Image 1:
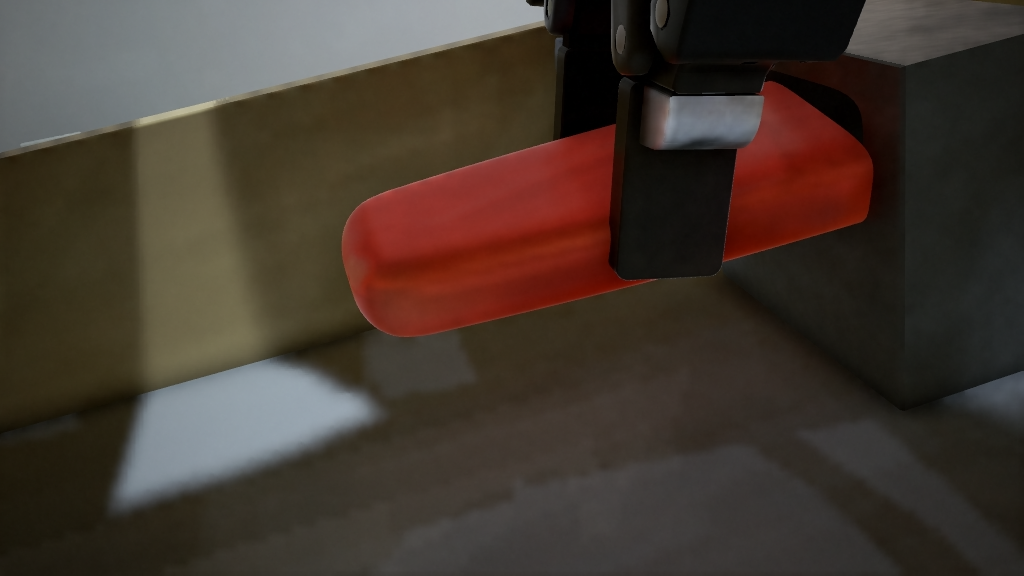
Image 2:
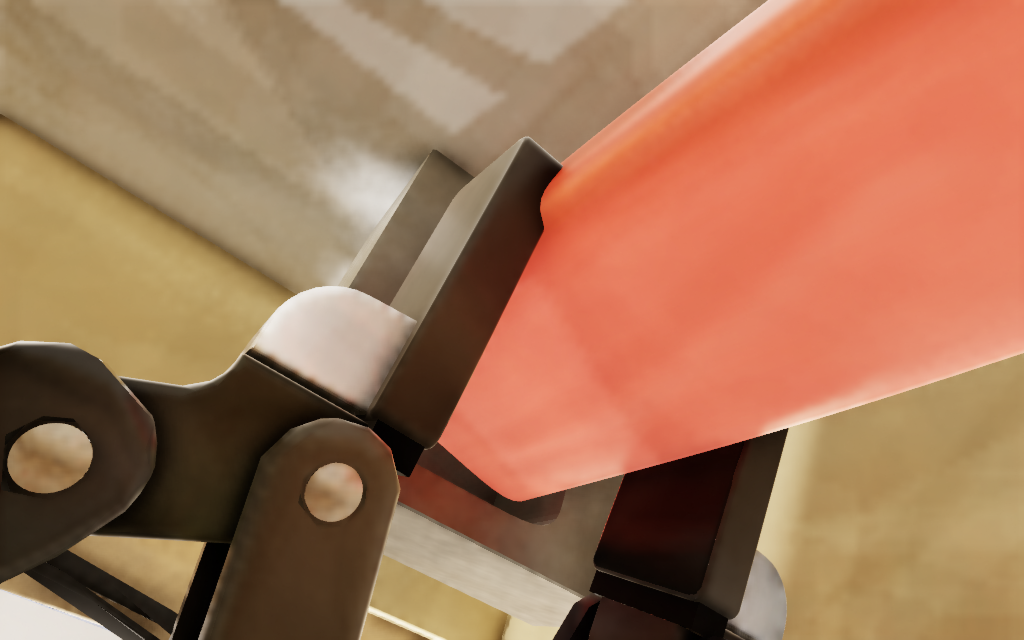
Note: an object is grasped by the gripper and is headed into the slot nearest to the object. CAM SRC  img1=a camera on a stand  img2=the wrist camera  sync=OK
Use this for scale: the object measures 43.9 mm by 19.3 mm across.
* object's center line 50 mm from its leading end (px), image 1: [604, 205]
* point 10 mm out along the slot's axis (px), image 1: [761, 135]
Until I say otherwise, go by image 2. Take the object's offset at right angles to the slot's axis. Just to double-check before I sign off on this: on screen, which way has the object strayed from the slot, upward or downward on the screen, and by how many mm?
Upward, 7 mm
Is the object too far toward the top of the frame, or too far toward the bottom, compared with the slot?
Too far toward the top
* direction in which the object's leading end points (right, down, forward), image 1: [0.95, -0.28, 0.14]
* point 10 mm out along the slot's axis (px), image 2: [503, 423]
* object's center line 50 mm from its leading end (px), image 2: [640, 307]
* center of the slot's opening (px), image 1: [801, 124]
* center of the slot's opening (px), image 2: [476, 435]
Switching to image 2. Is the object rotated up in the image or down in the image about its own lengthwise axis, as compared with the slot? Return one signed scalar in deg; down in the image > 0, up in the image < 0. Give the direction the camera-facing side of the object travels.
-12
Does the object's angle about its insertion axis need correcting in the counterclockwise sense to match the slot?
Yes.
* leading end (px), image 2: [461, 404]
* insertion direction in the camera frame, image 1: [0.95, -0.28, 0.14]
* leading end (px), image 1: [814, 147]
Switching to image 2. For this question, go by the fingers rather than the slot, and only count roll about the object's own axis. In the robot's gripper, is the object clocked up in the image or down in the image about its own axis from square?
up
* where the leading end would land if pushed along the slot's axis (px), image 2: [461, 404]
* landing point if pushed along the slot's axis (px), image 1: [815, 146]
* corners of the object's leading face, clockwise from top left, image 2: [406, 297], [559, 438], [519, 515], [346, 363]
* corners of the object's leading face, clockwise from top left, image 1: [765, 71], [879, 151], [868, 232], [762, 144]
